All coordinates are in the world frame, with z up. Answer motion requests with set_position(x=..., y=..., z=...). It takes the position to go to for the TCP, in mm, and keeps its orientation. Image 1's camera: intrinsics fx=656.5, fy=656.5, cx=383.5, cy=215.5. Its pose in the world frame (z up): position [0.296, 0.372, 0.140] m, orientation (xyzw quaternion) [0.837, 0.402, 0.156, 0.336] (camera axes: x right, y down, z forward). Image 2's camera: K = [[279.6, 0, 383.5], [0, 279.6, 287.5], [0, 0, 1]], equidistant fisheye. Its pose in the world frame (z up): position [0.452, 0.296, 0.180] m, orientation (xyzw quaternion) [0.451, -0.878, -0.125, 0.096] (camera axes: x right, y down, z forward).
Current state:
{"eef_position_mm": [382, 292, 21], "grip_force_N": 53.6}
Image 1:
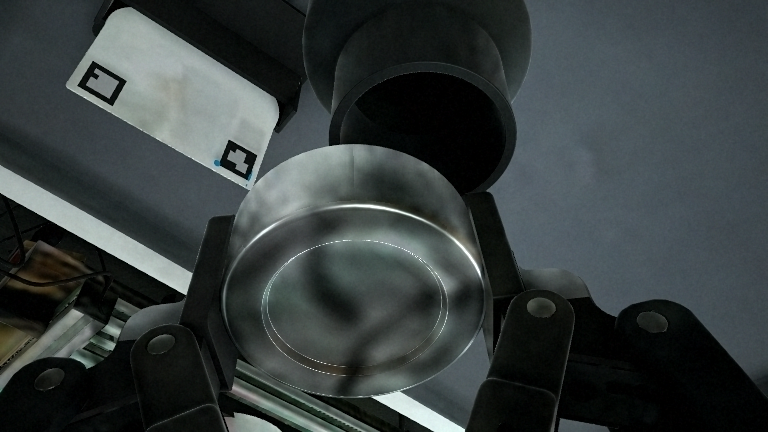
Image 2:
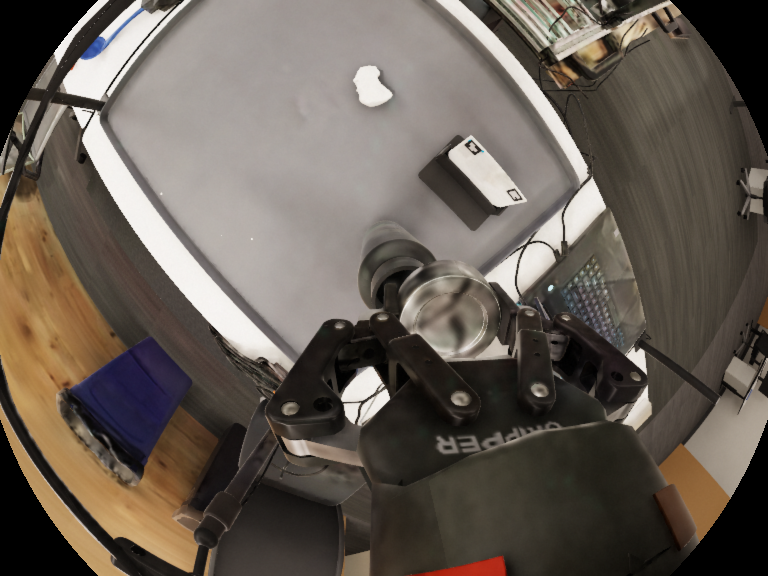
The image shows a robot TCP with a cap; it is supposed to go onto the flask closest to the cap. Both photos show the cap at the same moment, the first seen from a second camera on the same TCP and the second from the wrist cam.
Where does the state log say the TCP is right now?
[382, 292, 21]
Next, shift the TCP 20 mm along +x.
set_position(x=402, y=292, z=21)
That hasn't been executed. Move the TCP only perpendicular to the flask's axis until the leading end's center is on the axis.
set_position(x=386, y=311, z=21)
